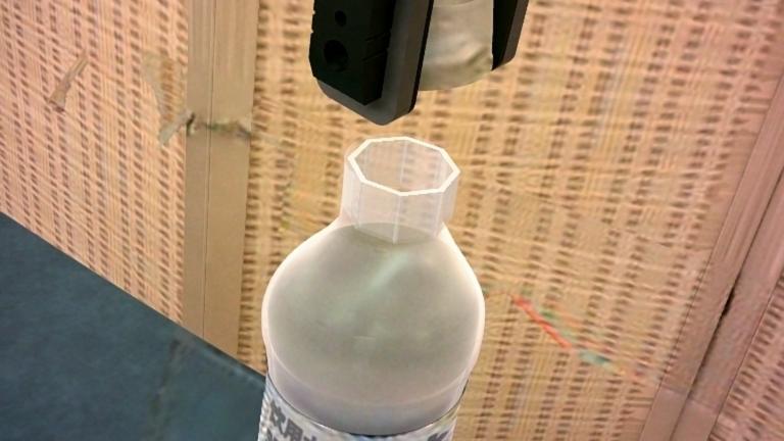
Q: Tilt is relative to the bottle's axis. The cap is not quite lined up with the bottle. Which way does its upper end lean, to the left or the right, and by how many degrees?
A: To the left, 7°
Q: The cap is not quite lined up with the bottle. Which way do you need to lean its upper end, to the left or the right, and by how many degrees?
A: To the right, 7°
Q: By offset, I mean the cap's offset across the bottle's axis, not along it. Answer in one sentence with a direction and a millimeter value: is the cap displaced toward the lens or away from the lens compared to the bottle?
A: It is displaced 2.3 mm away from the lens.
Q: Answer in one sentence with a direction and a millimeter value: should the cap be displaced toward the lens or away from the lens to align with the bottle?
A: It should be displaced 2.3 mm toward the lens.
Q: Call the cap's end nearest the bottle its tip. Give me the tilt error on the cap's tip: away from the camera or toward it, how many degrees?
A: Toward the camera, 5°
